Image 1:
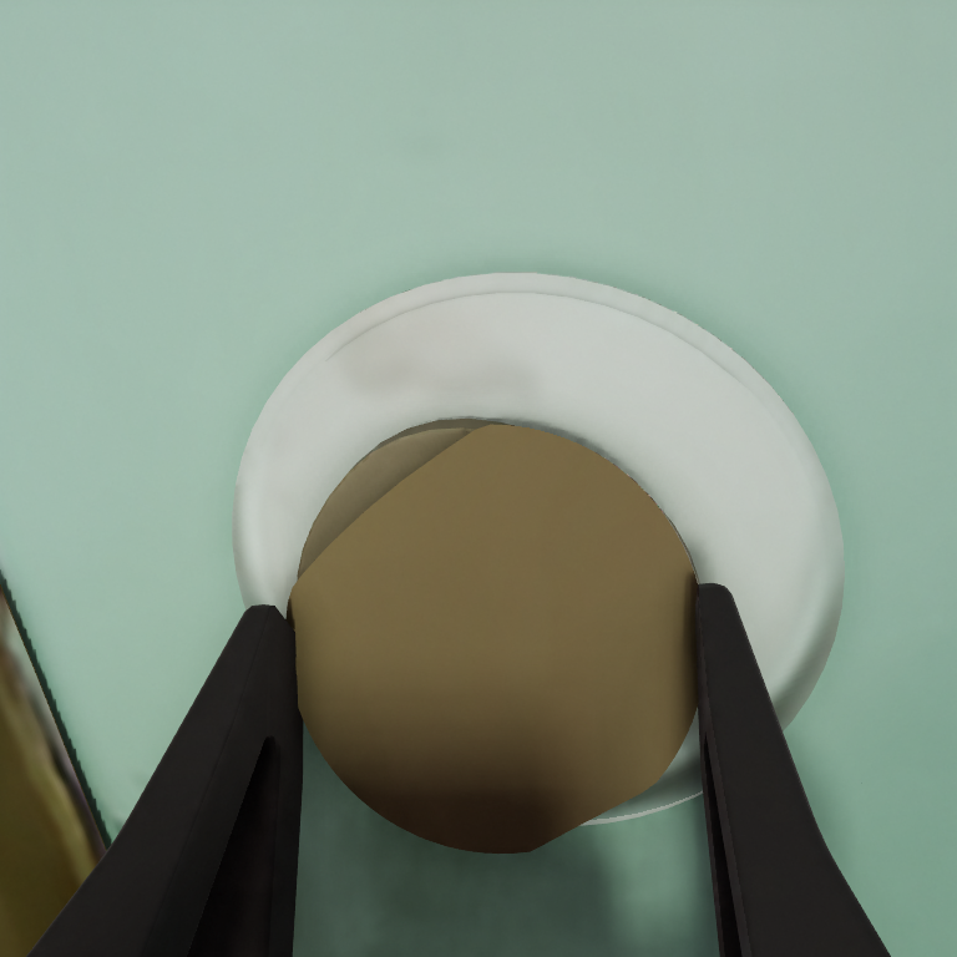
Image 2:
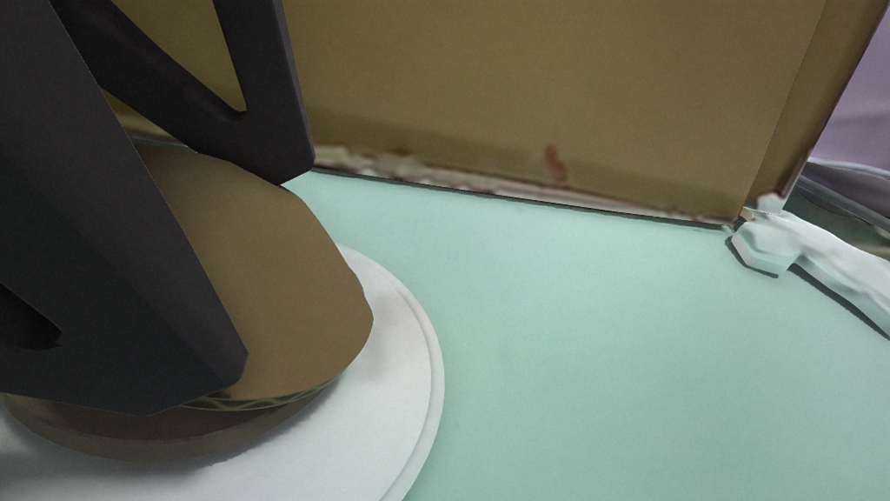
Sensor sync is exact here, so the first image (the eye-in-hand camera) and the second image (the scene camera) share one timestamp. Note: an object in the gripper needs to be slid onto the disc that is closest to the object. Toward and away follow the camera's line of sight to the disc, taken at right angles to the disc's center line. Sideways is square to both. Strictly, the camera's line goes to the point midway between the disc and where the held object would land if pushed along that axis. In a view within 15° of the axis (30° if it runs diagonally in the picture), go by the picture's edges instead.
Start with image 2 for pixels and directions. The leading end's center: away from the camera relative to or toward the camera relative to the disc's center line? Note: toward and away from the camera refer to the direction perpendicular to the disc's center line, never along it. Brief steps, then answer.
Image 2: leading end at (227, 263), disc at (211, 299)
Image 1: leading end at (492, 635), disc at (495, 621)
Let g be the gap along the axis, d the offset away from image 2's camera, and s the offset to the right in image 2
s ≈ 2.5 mm
In image 2 it looks 5.7 mm out along the axis: 0.74 g + 0.67 d - 0.01 s = 5.7
In image 1 it looks 0.2 mm across the axis (right is positive): -0.75 d - 0.67 s = 0.2
Solving: g = 10.0 mm, d = -2.5 mm
Answer: Toward
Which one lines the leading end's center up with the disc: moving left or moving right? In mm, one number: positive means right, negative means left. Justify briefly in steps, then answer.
Leading end at (227, 263), disc at (211, 299)
Gap along the axis ≈ 10.0 mm
Pushed straight on, it lands at (227, 307)
Its miss has a component of 15.8 px right
Scale that way ≈ 6.32 px/mm
Offset = 15.8 / 6.32 = 2.5 mm
Answer: -2.5
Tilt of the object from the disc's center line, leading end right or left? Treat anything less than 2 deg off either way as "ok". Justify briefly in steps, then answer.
Leading end at (227, 263)
10 mm back along its center line: (250, 219)
If it were straight, that would be at (226, 211)
The difference has a component of 23.7 px right
At about 7.15 px/mm, that's 23.7 / 7.15 = 3.3 mm
Its tail end leans asin(3.3 / 10) = 19° that way, so its leading end points left
Answer: Left
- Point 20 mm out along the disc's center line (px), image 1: (467, 699)
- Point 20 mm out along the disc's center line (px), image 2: (208, 203)
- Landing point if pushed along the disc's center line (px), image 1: (504, 600)
